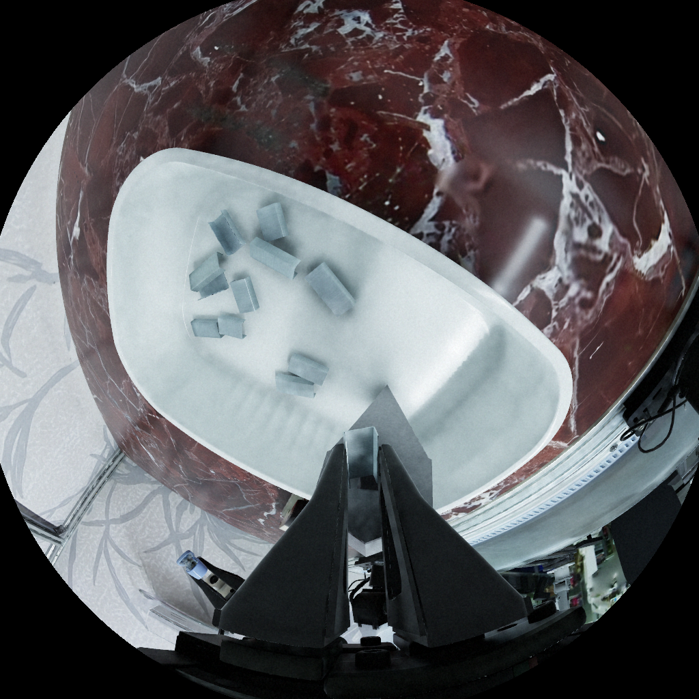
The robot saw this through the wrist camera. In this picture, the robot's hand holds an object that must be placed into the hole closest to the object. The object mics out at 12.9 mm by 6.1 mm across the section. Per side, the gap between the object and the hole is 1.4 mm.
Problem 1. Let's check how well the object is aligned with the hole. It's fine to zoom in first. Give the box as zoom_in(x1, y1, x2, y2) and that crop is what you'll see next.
zoom_in(290, 410, 400, 520)
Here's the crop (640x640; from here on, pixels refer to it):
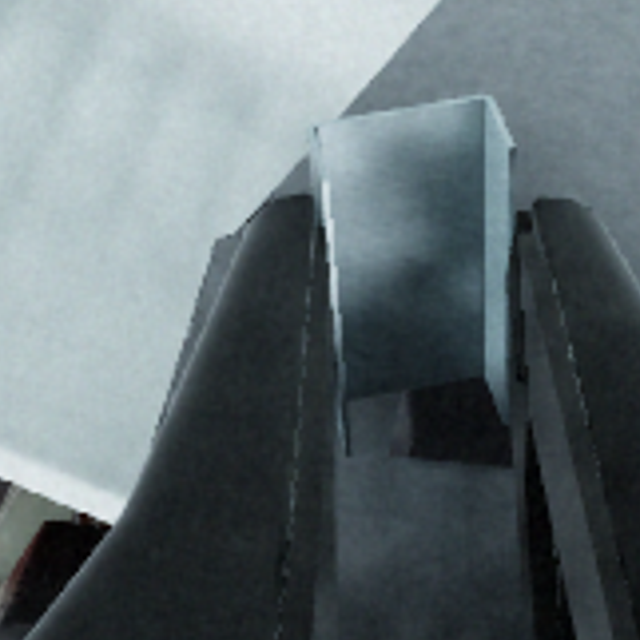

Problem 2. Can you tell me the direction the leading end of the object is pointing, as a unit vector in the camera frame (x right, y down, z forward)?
[0.05, 0.93, 0.36]

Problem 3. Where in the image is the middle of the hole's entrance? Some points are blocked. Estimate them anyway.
(495, 419)

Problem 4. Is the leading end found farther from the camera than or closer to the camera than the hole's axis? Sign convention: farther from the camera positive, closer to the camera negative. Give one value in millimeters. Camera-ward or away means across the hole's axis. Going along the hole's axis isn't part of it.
-0.4

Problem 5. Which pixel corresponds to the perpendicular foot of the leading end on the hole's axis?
(495, 406)

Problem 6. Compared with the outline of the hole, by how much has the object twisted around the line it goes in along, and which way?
Anticlockwise, 22°.

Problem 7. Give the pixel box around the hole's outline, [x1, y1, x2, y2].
[389, 364, 598, 474]

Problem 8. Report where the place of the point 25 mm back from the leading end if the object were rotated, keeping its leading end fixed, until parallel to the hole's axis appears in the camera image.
(409, 229)

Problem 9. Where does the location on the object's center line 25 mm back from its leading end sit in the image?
(410, 184)

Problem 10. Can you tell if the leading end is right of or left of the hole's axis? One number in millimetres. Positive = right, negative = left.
-6.0

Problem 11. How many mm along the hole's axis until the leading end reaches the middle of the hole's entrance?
2.1 mm

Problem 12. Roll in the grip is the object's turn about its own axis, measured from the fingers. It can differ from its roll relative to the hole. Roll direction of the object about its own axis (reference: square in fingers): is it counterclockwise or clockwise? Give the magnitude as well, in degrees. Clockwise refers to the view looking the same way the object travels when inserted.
Counterclockwise, 11 degrees

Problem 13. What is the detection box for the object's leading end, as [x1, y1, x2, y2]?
[330, 369, 509, 456]

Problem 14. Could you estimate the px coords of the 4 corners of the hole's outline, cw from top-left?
(406, 364), (598, 381), (589, 474), (389, 455)

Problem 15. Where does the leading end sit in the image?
(419, 412)

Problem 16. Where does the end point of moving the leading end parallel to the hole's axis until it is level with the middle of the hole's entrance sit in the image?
(420, 425)

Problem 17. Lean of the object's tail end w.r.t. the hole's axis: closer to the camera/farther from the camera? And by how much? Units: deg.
Farther, 10 degrees

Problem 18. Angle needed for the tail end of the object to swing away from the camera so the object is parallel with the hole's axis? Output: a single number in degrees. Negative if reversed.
-10
